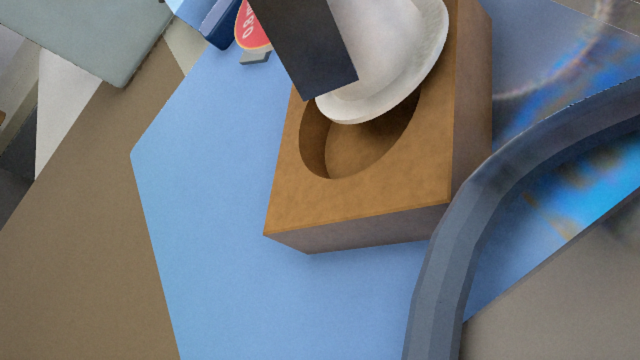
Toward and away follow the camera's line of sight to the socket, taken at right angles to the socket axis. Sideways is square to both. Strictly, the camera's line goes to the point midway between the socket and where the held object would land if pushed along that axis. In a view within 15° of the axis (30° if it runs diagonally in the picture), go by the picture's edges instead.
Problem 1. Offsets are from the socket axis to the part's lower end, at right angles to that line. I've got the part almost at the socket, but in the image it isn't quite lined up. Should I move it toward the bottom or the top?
bottom

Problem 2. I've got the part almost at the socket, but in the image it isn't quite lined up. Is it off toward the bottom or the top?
top

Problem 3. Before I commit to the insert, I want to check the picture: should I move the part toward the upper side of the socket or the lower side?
Move it toward the lower side in the picture.

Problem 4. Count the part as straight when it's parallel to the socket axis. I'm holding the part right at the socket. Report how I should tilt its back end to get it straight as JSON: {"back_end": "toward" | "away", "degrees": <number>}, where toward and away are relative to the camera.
{"back_end": "toward", "degrees": 3}

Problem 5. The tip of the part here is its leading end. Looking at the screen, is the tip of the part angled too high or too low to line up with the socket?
Too low

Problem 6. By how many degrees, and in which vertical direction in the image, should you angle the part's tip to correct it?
3° up

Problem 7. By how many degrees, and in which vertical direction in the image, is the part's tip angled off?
3° down
